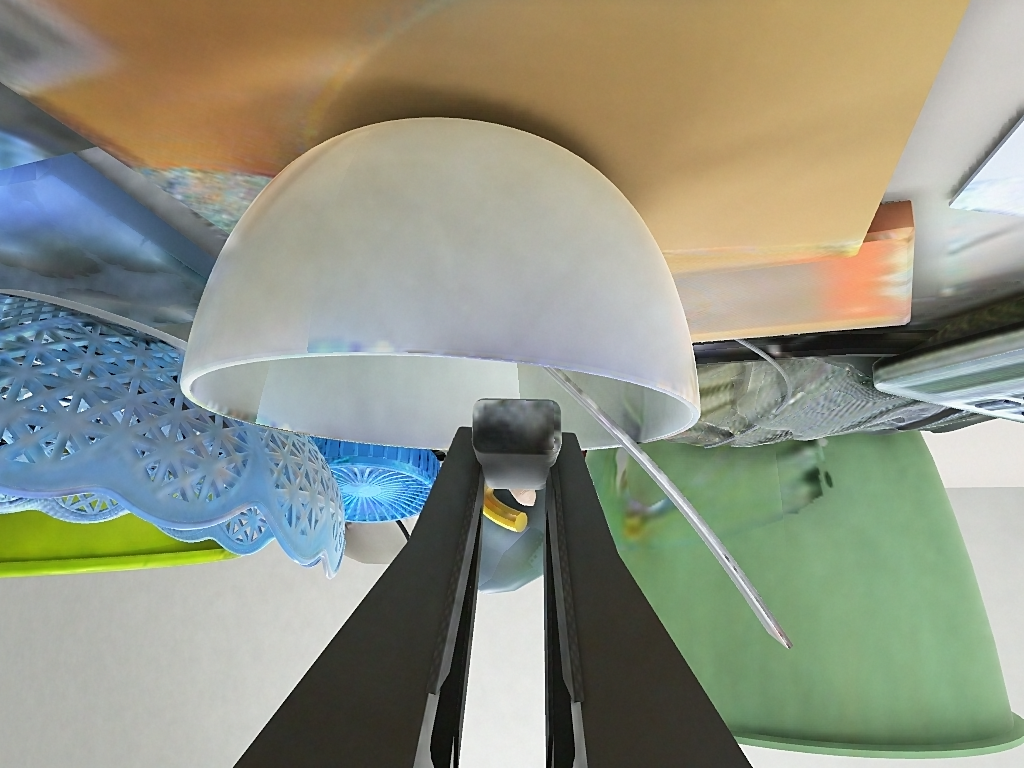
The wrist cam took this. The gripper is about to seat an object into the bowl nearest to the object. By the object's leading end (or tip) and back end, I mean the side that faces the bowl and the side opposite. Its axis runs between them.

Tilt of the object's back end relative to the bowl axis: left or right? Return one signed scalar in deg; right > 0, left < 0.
0

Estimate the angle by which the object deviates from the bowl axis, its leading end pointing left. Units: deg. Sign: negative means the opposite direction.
0

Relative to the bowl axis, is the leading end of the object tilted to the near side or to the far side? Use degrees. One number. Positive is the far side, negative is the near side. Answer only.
2

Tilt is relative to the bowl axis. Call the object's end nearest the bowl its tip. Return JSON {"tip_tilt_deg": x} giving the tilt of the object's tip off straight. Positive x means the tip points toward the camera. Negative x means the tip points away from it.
{"tip_tilt_deg": -2}

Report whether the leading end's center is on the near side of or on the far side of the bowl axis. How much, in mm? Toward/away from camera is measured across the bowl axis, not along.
15.0 mm to the near side

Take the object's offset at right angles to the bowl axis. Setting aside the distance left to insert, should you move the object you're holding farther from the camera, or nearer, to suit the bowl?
Farther

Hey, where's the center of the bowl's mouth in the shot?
[451, 418]

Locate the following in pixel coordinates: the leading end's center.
[516, 428]

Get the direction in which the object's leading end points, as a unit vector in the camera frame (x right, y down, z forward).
[0.02, -0.96, 0.27]

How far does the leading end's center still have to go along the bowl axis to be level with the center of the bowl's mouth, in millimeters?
4.1 mm

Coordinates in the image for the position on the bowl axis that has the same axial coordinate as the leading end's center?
[450, 437]
